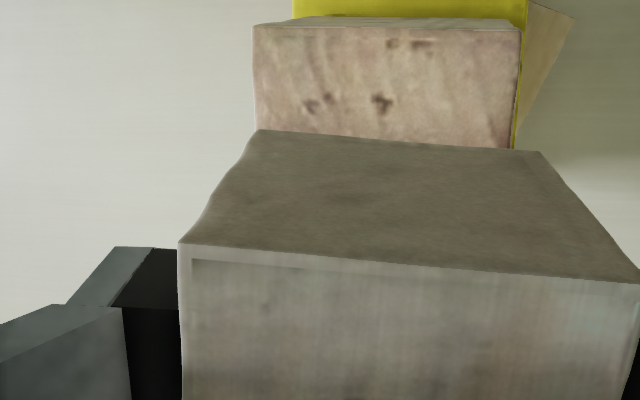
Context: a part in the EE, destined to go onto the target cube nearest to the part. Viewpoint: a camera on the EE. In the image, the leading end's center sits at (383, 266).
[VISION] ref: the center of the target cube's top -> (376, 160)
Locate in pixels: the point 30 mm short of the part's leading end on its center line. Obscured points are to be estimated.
(386, 389)
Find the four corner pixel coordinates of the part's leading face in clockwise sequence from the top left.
(256, 127), (540, 150), (495, 390), (249, 365)
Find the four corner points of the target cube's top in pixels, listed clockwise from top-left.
(249, 23), (524, 28), (499, 291), (255, 269)
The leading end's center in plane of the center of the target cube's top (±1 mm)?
no
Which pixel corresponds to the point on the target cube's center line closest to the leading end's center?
(350, 210)
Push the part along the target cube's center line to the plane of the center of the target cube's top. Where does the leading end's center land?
(402, 205)
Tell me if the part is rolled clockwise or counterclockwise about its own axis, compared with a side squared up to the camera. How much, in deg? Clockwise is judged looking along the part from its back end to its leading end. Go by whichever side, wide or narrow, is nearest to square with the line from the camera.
clockwise, 7°
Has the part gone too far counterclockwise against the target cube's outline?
No
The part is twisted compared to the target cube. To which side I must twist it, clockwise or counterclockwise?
Counterclockwise
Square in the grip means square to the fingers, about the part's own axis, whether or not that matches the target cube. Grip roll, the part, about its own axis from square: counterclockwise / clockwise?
clockwise
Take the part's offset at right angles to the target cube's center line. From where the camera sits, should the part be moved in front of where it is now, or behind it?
in front
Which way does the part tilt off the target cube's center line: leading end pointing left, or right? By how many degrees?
left, 8°
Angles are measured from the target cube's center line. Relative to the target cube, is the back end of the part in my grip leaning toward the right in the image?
Yes
